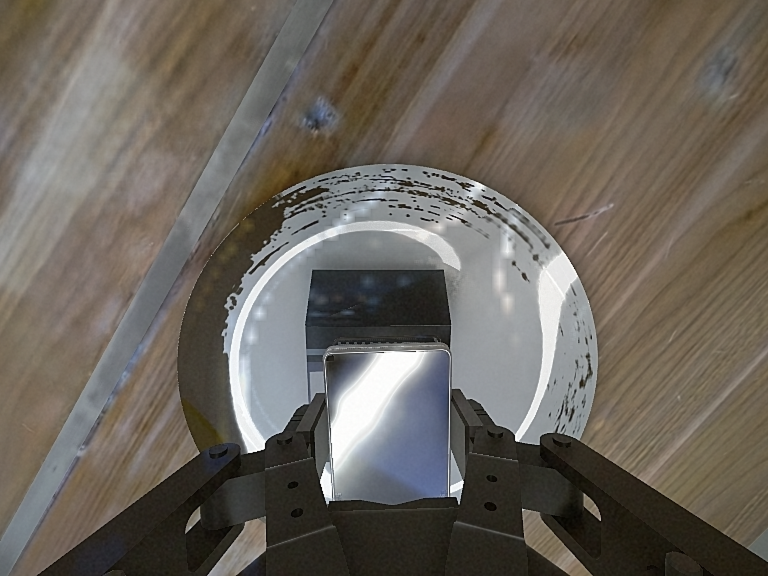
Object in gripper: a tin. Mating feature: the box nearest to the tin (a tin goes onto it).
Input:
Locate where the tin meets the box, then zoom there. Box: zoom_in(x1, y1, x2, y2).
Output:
zoom_in(190, 200, 530, 540)
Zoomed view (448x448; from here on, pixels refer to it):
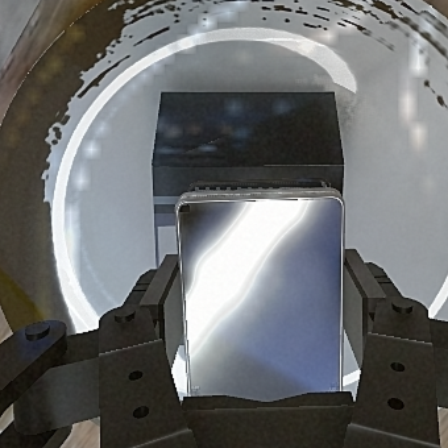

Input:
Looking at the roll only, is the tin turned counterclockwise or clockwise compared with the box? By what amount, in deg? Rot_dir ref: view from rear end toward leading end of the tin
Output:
counterclockwise, 2 deg

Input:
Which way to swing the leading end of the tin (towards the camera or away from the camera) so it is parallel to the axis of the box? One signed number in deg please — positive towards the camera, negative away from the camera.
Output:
-1

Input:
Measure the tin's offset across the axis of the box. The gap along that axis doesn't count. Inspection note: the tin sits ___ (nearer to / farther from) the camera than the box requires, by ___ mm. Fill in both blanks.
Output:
Nearer to, 5 mm

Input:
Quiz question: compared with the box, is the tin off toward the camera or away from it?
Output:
Toward it

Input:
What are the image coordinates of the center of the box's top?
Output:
(248, 257)

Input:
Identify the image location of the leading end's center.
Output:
(261, 273)

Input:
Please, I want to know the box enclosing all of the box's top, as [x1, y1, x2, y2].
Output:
[150, 161, 345, 347]

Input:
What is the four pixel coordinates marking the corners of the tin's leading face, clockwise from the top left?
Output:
(187, 180), (330, 176), (329, 358), (198, 362)

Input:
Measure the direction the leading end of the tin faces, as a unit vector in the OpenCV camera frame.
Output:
[-0.01, -0.19, 0.98]

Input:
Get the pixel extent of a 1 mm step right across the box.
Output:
2.4

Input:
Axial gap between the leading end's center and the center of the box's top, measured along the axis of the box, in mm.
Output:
21 mm

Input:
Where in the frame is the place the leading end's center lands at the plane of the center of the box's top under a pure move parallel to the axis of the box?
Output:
(259, 246)

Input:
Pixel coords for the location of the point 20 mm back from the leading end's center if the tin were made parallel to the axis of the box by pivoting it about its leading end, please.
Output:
(263, 307)
